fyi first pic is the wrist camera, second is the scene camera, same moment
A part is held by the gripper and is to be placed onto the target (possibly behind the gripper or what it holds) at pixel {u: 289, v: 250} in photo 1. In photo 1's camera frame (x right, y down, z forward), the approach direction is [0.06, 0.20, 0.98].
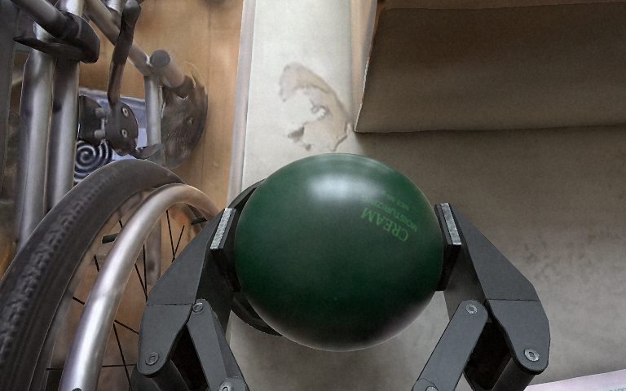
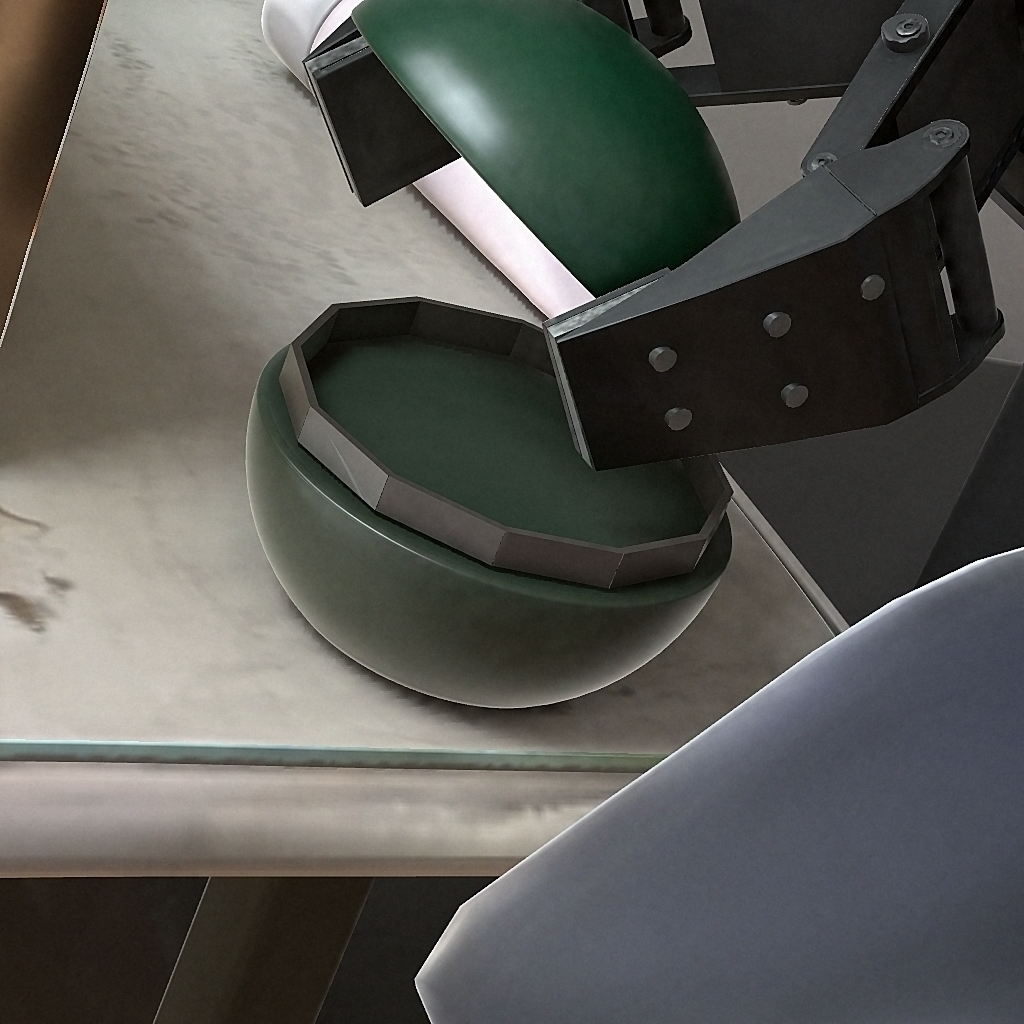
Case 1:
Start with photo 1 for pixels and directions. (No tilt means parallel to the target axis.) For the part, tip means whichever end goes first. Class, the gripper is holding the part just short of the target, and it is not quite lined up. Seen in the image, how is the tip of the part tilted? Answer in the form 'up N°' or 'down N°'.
up 30.8°
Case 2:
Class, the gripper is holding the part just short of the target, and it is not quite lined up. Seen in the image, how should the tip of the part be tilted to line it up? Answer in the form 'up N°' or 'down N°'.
down 30.8°
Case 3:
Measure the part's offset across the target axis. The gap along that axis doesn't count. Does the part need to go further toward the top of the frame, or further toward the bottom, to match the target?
Further toward the top
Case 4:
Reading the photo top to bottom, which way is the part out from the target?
Toward the bottom
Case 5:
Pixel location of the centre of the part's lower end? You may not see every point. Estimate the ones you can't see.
(336,251)
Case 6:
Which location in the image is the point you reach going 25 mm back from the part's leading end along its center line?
(335,290)
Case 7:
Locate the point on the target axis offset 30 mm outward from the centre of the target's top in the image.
(279,247)
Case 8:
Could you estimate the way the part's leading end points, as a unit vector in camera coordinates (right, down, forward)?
[0.08, -0.33, 0.94]
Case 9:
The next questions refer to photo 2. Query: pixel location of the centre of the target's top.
(514,418)
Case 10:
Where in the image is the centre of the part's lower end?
(521,200)
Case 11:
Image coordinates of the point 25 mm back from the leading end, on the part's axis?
(643,86)
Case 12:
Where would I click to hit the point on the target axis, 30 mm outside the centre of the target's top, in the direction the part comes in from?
(584,245)
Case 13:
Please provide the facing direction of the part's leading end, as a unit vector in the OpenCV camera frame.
[-0.73, 0.67, 0.14]
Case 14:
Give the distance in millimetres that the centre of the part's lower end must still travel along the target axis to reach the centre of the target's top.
25.8 mm
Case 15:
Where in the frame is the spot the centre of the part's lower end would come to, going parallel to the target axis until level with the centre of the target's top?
(465,345)
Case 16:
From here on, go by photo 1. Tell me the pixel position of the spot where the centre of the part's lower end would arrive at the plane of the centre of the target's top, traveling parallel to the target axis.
(336,254)
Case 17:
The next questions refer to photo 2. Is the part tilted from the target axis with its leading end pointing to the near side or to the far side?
Near side
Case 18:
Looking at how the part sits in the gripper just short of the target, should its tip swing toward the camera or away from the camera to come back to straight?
Its tip should swing 17.9° away from the camera.
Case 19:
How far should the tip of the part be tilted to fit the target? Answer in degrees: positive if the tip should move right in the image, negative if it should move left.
+25.5°
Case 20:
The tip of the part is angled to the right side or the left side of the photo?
It is angled to the left side.
